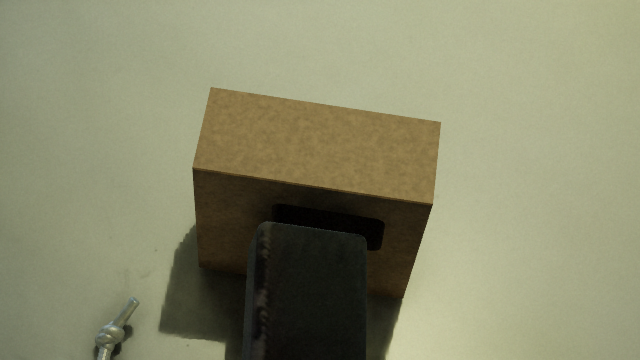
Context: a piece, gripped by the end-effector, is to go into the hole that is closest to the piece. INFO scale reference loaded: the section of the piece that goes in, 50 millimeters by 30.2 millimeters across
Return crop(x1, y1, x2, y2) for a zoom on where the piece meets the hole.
crop(180, 80, 460, 360)
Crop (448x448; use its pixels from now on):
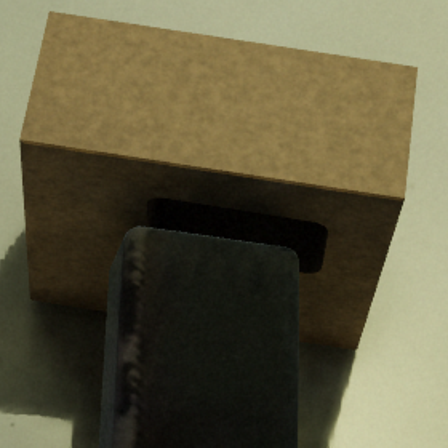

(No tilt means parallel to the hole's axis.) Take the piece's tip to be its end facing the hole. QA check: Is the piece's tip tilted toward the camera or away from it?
The tip is tilted 4° toward the camera.

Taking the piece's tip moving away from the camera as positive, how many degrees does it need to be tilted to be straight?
4°

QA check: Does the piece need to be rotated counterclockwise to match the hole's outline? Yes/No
Yes

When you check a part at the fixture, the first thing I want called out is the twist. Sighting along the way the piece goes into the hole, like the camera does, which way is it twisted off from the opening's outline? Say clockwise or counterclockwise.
clockwise

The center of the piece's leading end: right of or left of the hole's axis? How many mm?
left, 8.3 mm

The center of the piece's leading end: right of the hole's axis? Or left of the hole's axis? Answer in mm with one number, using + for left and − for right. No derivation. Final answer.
8.3

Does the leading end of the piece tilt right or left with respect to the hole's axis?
left

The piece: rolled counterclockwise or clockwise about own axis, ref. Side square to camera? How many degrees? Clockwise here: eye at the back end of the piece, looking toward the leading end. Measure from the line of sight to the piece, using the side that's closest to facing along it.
clockwise, 13°

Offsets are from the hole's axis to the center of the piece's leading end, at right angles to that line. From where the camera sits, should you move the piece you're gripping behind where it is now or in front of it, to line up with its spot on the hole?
Behind

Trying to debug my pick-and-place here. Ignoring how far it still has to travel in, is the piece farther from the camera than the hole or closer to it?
Closer

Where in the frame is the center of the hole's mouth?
x=235, y=236

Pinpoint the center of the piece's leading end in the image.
x=203, y=251

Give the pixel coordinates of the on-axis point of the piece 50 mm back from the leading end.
x=197, y=425

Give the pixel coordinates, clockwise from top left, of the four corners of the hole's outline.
x=147, y=195, x=332, y=223, x=319, y=275, x=144, y=248

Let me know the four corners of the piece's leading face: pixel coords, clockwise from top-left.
x=131, y=221, x=298, y=242, x=270, y=279, x=111, y=260

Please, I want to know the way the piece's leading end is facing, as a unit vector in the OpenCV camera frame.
[0.02, -0.90, 0.44]

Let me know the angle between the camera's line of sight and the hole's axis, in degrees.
62°

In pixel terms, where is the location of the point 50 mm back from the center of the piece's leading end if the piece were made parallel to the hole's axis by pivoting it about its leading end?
x=176, y=419

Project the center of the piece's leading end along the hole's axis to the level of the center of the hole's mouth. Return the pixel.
x=207, y=227

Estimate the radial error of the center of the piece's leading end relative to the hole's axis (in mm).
8.7 mm
